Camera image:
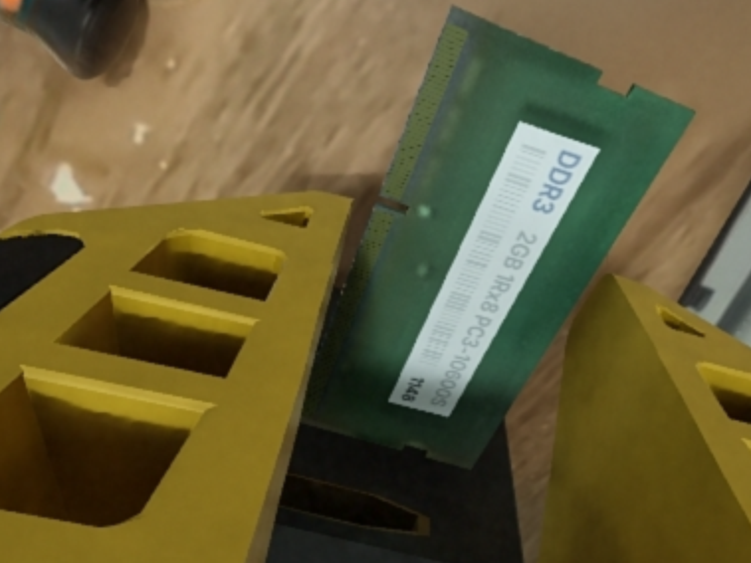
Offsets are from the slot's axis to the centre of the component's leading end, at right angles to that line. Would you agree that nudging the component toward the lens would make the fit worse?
No
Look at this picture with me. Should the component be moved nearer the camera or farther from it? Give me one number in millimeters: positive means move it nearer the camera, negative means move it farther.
+7 mm
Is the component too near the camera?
No
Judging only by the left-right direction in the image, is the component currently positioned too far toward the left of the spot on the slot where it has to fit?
No
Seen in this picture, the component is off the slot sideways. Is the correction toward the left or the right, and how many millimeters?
Toward the left, 7 mm
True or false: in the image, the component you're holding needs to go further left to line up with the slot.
True
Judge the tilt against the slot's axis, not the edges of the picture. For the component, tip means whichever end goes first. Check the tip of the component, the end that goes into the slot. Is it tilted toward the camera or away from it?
Away from it
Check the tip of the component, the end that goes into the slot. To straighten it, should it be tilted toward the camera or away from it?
Toward the camera
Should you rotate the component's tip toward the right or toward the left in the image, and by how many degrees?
Toward the right, 2.6°
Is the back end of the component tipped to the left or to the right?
right
